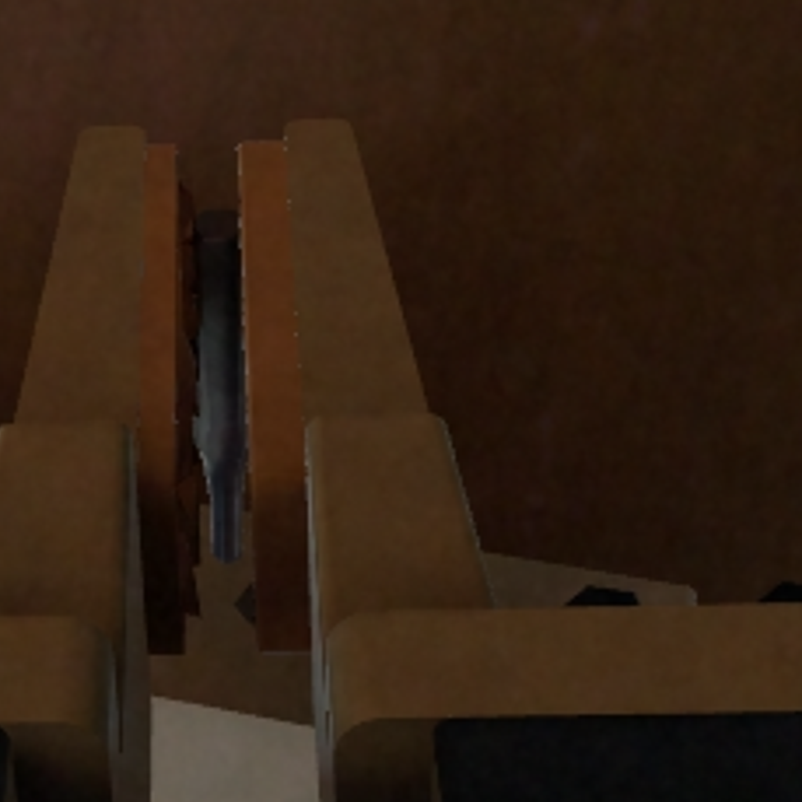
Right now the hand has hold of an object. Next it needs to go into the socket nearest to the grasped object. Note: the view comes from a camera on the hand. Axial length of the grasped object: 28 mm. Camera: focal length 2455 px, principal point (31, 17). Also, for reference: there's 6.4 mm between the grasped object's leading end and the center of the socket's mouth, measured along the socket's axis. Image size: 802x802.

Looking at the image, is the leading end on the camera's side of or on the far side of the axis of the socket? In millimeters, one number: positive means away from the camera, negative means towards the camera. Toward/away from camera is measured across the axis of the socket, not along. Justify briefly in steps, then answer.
Leading end at (227, 555), socket at (273, 604)
Gap along the axis ≈ 6.4 mm
Pushed straight in, it lands at (230, 623)
Its miss has a component of 18.7 px towards the camera
Scale that way ≈ 9.77 px/mm
Offset = 18.7 / 9.77 = 1.9 mm
=> -1.9
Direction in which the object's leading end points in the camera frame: [0.06, 0.88, 0.48]
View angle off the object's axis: 49°
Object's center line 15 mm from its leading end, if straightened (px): (221, 385)
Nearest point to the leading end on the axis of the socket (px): (271, 536)
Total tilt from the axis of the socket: 1°
